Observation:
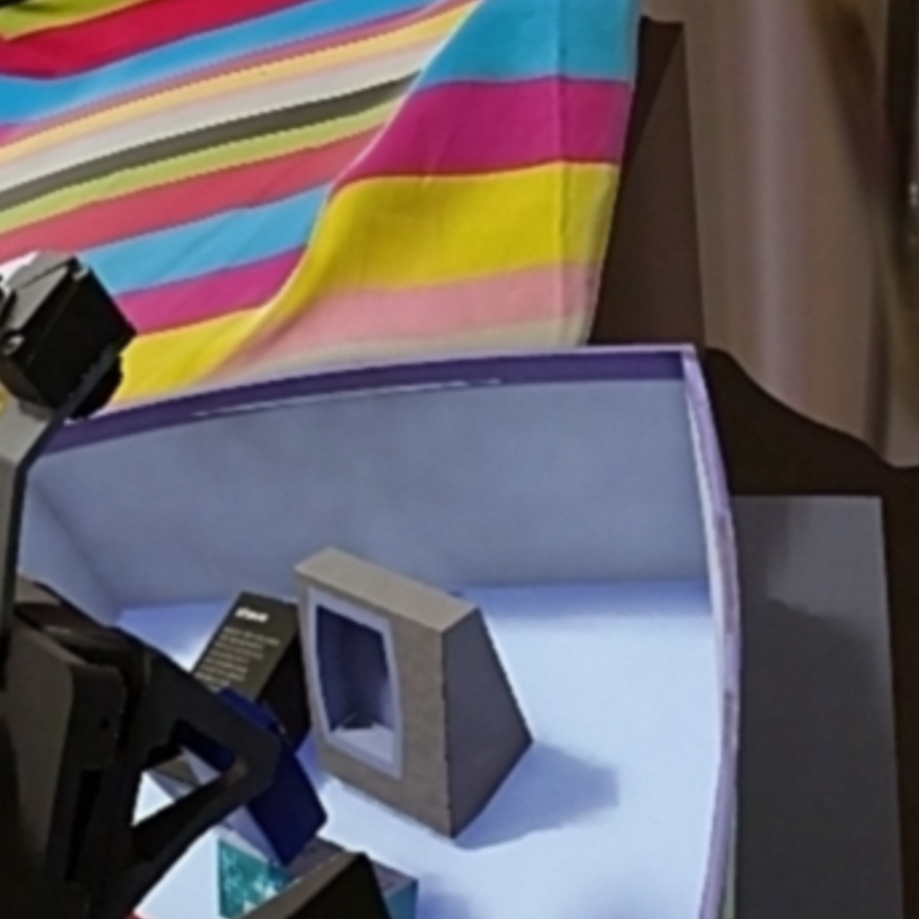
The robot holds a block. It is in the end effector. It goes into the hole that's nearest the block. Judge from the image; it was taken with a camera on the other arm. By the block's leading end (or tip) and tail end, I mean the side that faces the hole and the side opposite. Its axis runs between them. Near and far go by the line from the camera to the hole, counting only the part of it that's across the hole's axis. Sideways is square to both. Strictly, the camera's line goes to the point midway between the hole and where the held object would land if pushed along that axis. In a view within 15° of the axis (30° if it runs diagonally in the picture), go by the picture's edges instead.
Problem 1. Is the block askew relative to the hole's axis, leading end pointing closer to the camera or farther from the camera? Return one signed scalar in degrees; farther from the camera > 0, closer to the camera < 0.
-14
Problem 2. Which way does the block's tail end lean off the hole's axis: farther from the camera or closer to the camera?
farther
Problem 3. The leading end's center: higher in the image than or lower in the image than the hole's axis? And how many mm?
lower, 3 mm
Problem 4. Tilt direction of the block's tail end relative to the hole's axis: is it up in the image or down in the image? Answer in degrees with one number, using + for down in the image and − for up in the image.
8
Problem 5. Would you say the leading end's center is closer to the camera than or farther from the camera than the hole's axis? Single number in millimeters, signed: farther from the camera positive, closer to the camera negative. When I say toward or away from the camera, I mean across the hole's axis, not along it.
-2
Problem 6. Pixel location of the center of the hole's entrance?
(354, 686)
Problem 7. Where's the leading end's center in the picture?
(279, 753)
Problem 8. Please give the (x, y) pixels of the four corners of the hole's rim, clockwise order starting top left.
(311, 601), (387, 635), (397, 767), (325, 730)
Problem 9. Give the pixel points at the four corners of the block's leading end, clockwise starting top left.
(222, 681), (281, 719), (335, 820), (277, 781)
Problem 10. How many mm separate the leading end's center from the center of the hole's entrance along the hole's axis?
40 mm
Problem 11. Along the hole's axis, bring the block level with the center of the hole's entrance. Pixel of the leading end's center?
(361, 691)
